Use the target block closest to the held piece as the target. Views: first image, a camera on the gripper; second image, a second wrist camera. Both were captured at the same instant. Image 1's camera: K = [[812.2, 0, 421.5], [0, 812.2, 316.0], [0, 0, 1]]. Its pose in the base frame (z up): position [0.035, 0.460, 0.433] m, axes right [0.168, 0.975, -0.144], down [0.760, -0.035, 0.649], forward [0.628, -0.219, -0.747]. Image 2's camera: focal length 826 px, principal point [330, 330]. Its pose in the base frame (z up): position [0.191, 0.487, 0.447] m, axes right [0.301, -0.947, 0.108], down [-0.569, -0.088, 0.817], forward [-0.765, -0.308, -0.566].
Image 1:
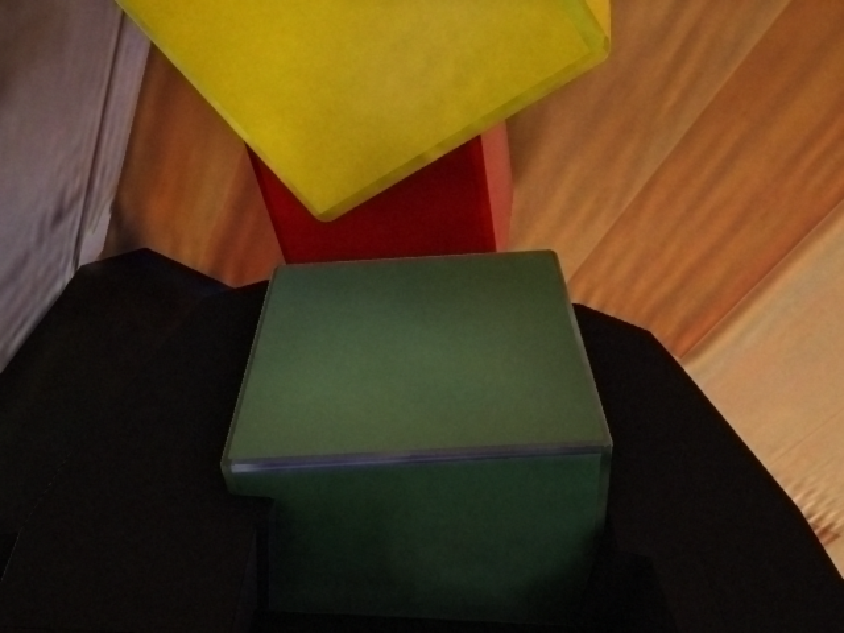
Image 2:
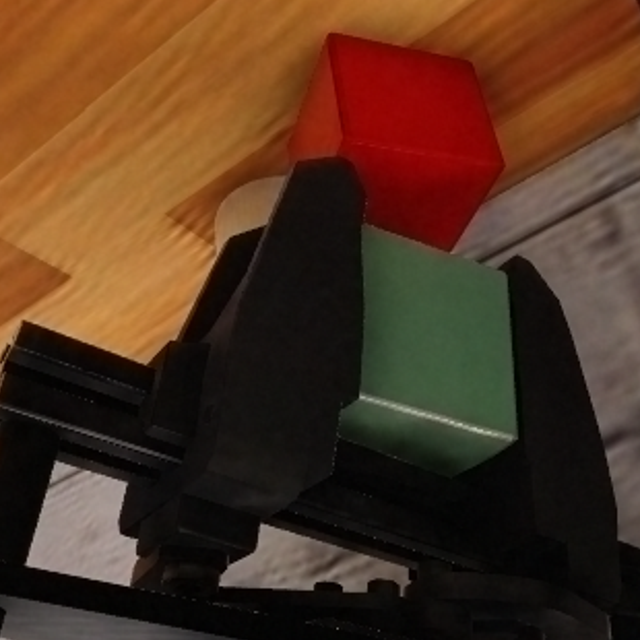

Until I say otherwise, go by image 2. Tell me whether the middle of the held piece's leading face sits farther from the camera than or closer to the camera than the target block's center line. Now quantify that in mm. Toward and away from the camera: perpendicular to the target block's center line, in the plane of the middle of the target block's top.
Closer, 7.7 mm

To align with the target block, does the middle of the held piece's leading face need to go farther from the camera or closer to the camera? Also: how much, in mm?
Farther, 7.7 mm

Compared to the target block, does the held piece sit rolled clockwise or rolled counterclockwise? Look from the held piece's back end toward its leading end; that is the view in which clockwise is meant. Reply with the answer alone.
Clockwise

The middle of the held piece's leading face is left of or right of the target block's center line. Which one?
Left

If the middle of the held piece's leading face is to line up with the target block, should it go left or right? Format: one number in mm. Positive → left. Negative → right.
-5.9

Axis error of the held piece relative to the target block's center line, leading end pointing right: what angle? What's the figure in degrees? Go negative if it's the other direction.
10

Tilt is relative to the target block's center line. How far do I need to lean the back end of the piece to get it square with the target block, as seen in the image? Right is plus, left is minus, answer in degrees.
10°

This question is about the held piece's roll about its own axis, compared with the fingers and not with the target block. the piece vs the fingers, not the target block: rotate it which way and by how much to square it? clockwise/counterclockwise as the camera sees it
clockwise, 10°

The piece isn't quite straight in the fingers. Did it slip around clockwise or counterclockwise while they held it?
It slipped around counterclockwise, 10 degrees.
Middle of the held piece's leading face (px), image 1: [423, 365]
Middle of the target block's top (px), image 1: [377, 226]
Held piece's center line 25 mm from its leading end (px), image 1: [425, 547]
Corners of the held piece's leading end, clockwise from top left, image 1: [271, 262], [558, 246], [550, 452], [312, 464]
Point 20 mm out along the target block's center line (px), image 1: [345, 326]
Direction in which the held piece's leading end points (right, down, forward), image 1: [-0.01, -0.58, 0.81]
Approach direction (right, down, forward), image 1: [0.14, -0.65, 0.75]
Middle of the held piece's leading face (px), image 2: [378, 293]
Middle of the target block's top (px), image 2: [398, 213]
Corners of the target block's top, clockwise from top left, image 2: [346, 139], [509, 167], [441, 272], [297, 255]
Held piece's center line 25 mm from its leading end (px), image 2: [372, 435]
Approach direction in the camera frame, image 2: [-0.11, -0.82, 0.57]
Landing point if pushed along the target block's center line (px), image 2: [360, 191]
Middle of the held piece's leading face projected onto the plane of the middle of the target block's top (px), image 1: [447, 247]

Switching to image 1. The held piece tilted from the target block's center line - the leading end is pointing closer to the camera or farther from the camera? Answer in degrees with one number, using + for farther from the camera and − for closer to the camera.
7

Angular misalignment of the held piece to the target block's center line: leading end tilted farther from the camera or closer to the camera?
Farther
